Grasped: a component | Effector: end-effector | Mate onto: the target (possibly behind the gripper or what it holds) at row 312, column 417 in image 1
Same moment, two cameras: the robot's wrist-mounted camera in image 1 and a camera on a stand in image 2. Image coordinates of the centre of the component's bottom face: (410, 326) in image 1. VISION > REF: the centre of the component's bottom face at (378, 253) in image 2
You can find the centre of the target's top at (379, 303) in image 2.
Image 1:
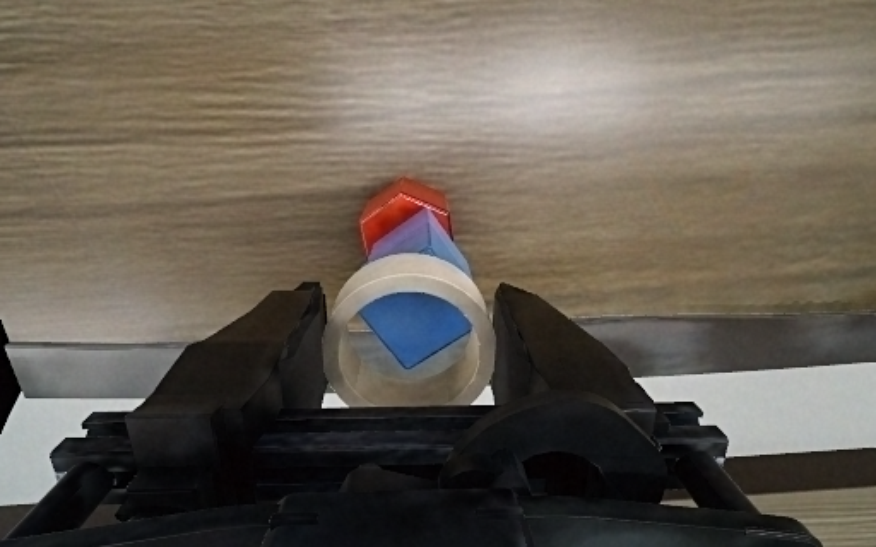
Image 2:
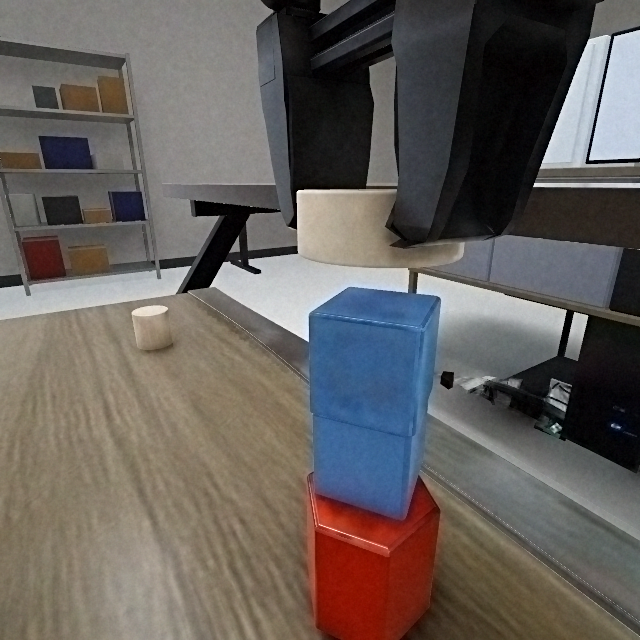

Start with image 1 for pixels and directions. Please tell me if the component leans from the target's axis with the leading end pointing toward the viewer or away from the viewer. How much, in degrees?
1 degree toward
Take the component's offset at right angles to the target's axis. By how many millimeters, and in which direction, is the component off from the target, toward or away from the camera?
2.6 mm toward the camera
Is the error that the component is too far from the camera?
No
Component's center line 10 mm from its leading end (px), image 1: (409, 345)
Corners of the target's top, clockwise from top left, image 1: (345, 301), (430, 244), (487, 323), (406, 373)
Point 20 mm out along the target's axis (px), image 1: (417, 346)
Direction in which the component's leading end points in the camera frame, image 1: [-0.05, -0.35, 0.93]
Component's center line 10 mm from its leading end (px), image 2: (379, 212)
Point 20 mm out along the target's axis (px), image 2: (382, 228)
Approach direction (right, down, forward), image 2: [0.01, 0.94, 0.33]
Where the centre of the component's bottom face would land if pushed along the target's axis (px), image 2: (375, 306)
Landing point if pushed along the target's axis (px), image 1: (411, 304)
